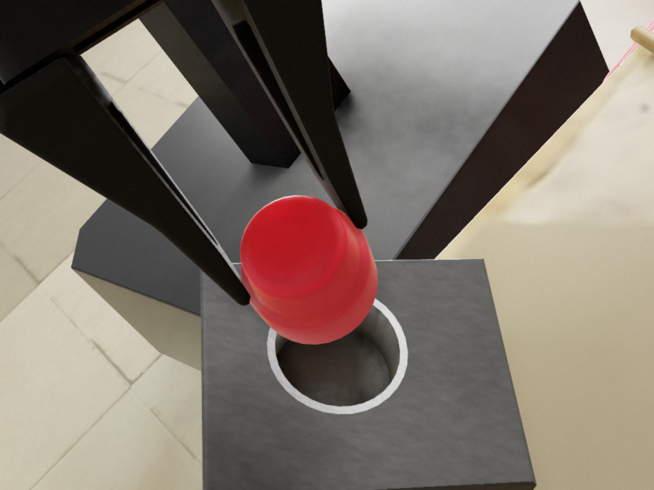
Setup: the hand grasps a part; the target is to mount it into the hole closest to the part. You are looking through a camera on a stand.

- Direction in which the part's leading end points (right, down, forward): [0.18, 0.36, 0.92]
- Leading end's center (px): (316, 282)
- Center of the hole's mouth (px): (338, 347)

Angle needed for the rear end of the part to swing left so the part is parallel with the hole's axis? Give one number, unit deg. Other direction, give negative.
-13.0

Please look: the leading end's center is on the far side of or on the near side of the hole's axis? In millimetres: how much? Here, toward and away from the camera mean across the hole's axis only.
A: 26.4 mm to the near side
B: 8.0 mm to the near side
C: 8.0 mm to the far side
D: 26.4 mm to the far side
C

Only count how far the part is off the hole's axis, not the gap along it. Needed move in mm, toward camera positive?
8.0 mm

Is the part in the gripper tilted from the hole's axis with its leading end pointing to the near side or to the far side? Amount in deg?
Far side, 17.3 degrees

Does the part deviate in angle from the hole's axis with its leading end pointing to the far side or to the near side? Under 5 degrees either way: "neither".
Far side
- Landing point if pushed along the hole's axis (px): (310, 317)
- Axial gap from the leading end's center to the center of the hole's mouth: 17.6 mm

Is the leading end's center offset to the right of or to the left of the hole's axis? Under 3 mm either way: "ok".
Left

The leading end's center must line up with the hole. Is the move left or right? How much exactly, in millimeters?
Right, 9.0 mm
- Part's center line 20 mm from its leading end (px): (301, 257)
